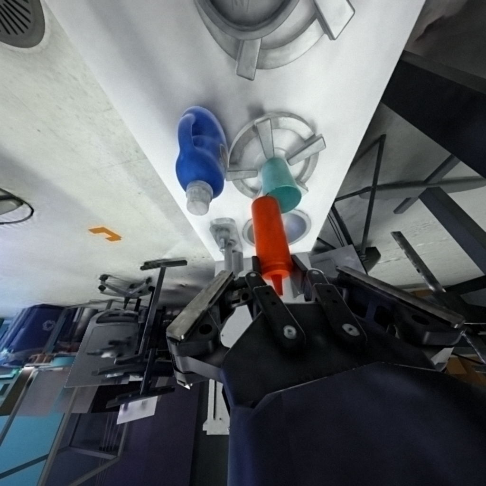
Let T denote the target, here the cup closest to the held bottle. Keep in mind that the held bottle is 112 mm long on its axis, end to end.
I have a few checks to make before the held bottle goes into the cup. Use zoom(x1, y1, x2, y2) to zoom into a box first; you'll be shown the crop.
zoom(190, 150, 370, 330)
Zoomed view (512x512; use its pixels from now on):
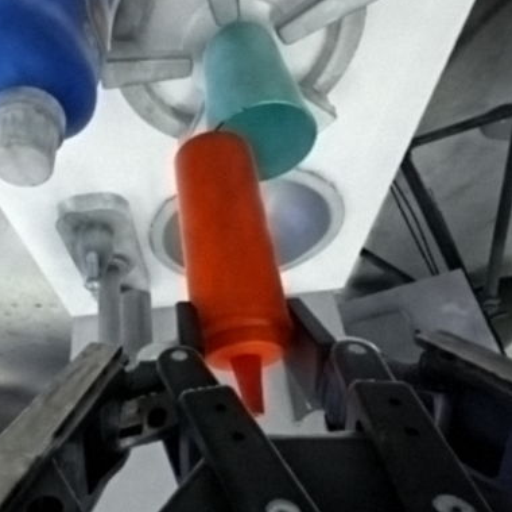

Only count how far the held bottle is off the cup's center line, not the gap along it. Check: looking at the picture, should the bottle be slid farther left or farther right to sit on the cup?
Farther right

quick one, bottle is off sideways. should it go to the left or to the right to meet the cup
to the right

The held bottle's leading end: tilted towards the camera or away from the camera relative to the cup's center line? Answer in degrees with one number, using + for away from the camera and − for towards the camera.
1

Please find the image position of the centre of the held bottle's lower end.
[212, 159]

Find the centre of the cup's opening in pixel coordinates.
[261, 145]

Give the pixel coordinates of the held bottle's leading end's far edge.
[219, 185]

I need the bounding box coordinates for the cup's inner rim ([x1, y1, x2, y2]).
[209, 103, 314, 180]

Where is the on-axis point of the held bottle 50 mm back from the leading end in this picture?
[228, 253]

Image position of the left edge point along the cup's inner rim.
[209, 158]

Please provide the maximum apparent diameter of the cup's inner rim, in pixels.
109 px

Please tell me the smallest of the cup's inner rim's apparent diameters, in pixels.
73 px

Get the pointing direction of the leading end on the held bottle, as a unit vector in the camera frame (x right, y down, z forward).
[-0.05, -0.84, 0.54]

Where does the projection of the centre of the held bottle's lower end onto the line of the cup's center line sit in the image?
[263, 153]

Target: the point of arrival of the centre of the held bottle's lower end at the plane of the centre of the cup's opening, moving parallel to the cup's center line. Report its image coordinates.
[211, 152]
